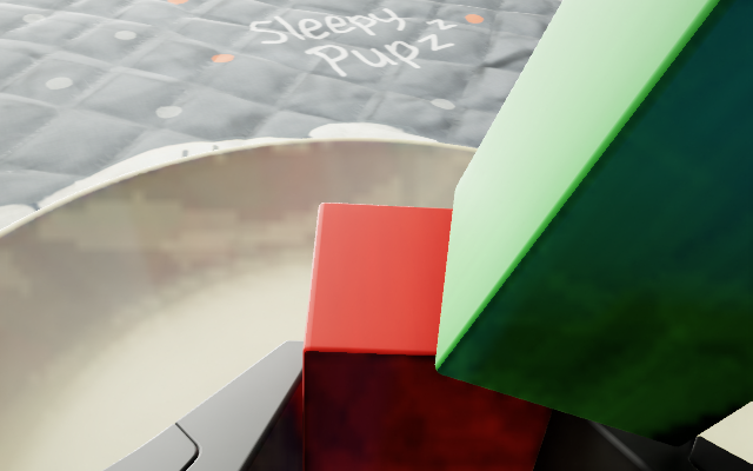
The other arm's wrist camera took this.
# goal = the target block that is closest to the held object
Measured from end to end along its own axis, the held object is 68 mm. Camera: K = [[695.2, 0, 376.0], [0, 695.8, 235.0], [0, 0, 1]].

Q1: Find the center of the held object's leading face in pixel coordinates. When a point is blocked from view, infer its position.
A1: (556, 307)
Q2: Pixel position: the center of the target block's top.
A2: (429, 269)
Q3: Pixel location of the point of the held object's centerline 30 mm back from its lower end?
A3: (726, 118)
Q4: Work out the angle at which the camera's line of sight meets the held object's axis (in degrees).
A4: 46 degrees
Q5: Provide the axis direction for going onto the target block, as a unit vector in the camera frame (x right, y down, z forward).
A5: [-0.07, 0.79, 0.61]
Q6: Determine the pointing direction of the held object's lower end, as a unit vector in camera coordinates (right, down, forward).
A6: [-0.30, 0.61, 0.73]
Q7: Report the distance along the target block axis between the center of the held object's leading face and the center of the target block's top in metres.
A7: 0.0061 m
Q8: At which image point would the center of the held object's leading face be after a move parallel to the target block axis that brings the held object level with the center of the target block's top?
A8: (544, 344)
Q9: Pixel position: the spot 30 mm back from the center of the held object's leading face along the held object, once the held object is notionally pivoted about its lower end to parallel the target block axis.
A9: (629, 66)
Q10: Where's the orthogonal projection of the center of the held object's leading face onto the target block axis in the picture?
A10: (434, 233)
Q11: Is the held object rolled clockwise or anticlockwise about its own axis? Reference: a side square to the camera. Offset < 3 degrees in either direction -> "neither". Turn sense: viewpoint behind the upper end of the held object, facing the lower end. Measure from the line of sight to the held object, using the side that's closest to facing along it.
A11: Anticlockwise
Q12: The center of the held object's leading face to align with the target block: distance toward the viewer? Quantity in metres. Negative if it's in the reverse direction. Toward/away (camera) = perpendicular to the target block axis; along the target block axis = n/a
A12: -0.0092
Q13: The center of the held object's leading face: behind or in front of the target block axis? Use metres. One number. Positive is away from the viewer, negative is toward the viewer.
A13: -0.0092
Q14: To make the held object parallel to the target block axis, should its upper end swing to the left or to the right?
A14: Left
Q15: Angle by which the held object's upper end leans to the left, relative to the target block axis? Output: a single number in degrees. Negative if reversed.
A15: -16
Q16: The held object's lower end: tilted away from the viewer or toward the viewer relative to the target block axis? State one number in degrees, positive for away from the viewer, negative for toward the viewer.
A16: +9
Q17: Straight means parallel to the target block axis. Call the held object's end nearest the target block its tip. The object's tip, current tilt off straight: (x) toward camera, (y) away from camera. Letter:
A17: y
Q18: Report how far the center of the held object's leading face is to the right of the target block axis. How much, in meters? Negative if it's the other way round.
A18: +0.0164
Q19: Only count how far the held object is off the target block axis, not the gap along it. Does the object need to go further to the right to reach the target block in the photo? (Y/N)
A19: N
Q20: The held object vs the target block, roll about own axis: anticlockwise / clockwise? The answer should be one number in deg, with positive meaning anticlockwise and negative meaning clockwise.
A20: -7
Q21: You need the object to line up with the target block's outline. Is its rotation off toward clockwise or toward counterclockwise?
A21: It's off toward clockwise.
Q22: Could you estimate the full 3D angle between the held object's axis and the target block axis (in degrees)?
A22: 18 degrees
